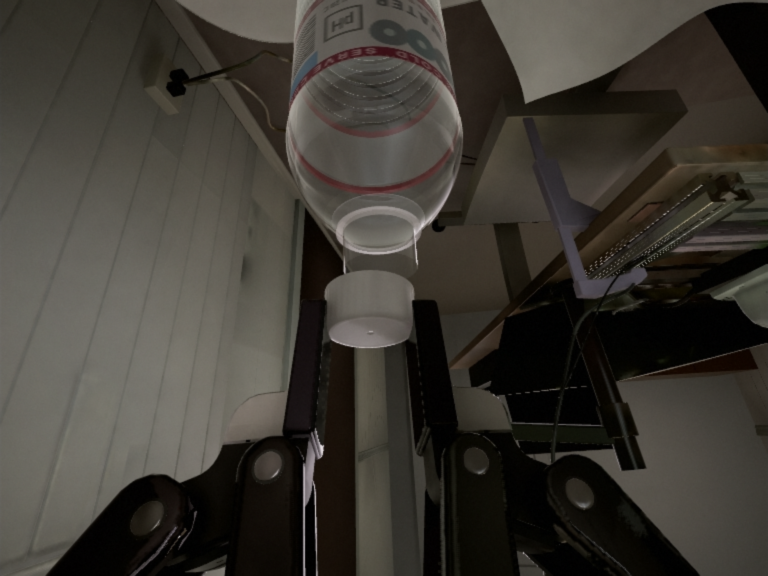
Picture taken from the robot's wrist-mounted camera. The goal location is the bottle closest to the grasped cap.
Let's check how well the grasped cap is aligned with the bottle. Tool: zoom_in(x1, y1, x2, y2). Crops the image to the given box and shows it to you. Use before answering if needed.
zoom_in(260, 170, 450, 360)
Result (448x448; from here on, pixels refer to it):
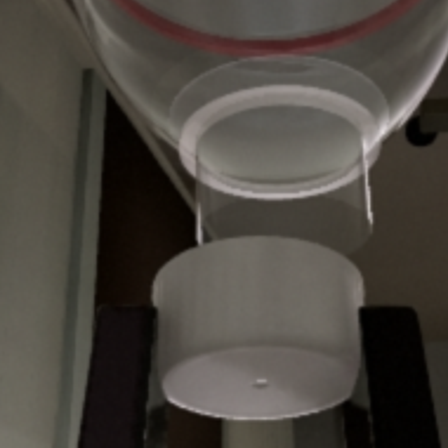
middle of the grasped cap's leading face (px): [258, 293]
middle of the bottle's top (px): [280, 154]
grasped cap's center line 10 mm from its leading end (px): [260, 363]
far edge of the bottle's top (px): [280, 201]
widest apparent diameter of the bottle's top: 204 px
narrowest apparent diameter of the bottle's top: 108 px
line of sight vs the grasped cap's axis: 61°
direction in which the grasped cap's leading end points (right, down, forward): [-0.04, -0.87, 0.50]
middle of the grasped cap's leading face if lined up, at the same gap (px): [286, 293]
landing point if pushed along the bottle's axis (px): [254, 153]
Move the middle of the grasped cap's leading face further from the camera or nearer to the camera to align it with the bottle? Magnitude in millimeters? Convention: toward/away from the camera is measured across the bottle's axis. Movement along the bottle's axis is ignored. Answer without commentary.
further, 0.2 mm
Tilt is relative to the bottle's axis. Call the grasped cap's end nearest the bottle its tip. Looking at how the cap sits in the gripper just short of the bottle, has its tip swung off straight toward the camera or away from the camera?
Its tip has swung 8° away from the camera.
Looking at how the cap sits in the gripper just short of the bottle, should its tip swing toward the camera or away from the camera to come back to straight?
Its tip should swing 8° toward the camera.
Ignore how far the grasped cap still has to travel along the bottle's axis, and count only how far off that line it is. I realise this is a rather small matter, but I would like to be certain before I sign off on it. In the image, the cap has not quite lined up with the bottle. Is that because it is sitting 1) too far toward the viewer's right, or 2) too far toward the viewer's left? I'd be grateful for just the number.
2
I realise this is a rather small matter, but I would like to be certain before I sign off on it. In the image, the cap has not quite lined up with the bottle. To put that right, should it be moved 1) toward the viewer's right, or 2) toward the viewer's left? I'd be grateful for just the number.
1
